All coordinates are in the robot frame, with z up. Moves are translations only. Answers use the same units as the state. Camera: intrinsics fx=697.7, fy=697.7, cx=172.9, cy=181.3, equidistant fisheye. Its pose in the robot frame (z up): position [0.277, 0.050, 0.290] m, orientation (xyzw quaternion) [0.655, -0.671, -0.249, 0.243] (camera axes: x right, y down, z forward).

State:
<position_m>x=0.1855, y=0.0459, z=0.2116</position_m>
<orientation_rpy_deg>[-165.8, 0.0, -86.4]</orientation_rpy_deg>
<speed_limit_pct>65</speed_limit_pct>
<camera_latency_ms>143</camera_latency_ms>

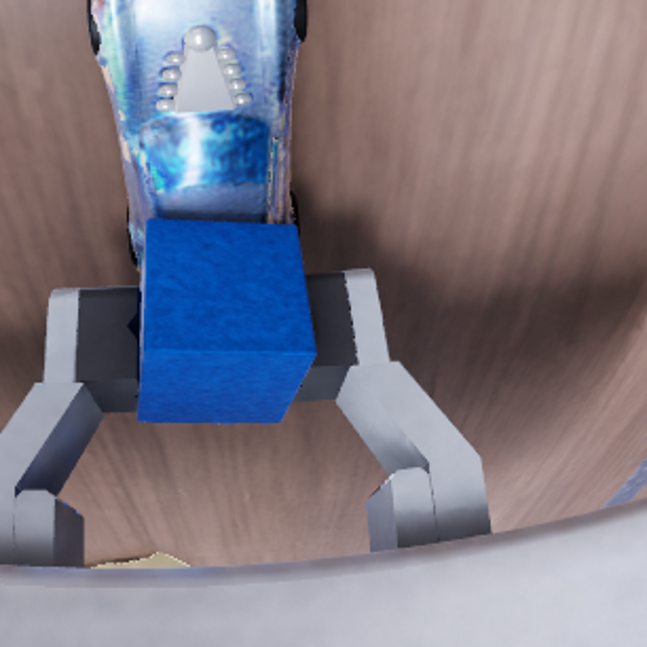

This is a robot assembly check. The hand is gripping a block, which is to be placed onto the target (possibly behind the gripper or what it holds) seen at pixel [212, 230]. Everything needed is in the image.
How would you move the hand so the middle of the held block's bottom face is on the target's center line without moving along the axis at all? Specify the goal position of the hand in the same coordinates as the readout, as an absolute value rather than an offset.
x=0.1923, y=0.0461, z=0.2116
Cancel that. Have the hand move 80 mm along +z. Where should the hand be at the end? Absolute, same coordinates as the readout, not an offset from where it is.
x=0.1855, y=0.0459, z=0.2916
